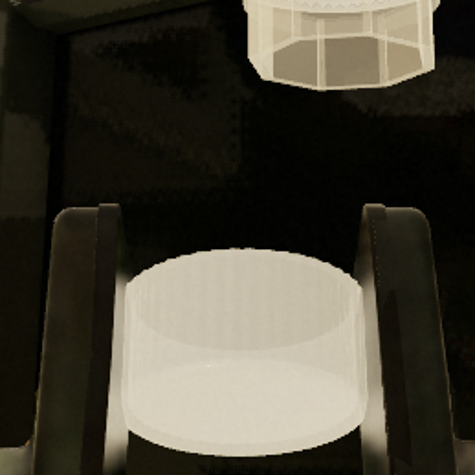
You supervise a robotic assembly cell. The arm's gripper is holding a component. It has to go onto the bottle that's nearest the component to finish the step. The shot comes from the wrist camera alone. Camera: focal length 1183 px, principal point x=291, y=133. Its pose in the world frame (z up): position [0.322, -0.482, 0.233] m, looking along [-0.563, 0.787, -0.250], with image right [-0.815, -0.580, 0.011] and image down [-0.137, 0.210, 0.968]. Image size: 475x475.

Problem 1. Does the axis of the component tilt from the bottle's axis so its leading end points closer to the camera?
no
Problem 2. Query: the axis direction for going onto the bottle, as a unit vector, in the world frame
[0.00, 0.00, -1.00]
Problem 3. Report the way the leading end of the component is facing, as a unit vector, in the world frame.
[-0.18, 0.28, -0.94]
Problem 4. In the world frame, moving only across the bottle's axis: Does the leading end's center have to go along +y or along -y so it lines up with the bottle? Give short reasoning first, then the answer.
Move right ≈ 12.5 mm, along [-0.81, -0.58, 0.00]
Move farther from the camera ≈ 0.5 mm, along [-0.58, 0.81, 0.00]
y: 12.5 × -0.58 + 0.5 × 0.81 = -6.8 mm
So: -y
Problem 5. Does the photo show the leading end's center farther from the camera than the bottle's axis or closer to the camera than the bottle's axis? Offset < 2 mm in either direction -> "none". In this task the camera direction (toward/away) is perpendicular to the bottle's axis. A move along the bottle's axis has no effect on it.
none
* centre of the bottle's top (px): x=343, y=63
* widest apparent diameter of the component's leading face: 248 px
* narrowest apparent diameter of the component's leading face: 109 px
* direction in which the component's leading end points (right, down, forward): [-0.02, -0.83, 0.56]
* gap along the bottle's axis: 30.1 mm
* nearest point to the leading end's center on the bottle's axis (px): x=349, y=305
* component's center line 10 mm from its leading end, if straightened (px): x=243, y=393
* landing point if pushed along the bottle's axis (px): x=243, y=63
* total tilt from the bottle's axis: 20 degrees
